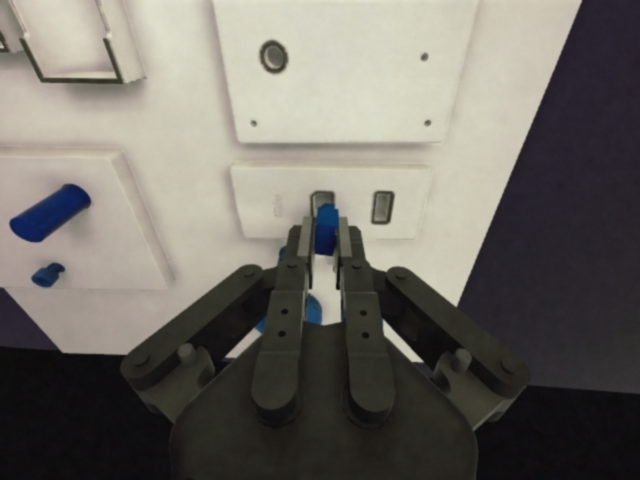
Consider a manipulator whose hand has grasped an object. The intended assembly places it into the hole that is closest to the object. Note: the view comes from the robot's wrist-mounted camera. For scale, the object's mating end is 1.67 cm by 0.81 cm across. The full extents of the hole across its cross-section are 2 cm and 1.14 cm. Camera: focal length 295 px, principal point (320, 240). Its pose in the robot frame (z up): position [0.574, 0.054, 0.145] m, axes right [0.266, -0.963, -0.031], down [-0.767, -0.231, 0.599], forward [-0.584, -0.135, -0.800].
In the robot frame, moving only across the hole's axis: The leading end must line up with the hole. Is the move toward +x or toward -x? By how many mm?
1.4 mm +x
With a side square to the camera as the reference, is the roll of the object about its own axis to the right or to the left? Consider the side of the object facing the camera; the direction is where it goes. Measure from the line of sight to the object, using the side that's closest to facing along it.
Right
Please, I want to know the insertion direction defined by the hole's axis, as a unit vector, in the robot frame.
[0.00, 0.00, -1.00]
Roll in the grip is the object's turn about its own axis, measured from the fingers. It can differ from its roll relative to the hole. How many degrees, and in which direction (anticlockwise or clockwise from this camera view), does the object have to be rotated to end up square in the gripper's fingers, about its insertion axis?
8°, anticlockwise
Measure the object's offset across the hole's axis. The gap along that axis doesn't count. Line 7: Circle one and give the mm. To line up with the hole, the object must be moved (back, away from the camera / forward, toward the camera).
Forward, toward the camera, 2.1 mm
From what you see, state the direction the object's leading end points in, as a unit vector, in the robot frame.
[0.01, 0.00, -1.00]
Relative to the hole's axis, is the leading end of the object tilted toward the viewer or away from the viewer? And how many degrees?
1° toward
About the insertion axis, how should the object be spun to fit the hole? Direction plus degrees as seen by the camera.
CCW 8°
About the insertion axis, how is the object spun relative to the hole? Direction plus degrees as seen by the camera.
CW 8°
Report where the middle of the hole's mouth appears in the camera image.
(322, 207)
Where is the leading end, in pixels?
(326, 214)
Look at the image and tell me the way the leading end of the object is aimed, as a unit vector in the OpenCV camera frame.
[0.04, -0.61, 0.79]
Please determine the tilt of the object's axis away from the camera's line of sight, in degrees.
33
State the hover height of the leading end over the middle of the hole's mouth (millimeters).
4.8
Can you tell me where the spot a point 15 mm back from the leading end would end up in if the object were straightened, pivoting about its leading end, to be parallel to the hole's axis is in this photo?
(325, 228)
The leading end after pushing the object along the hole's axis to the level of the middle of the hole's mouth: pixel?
(326, 210)
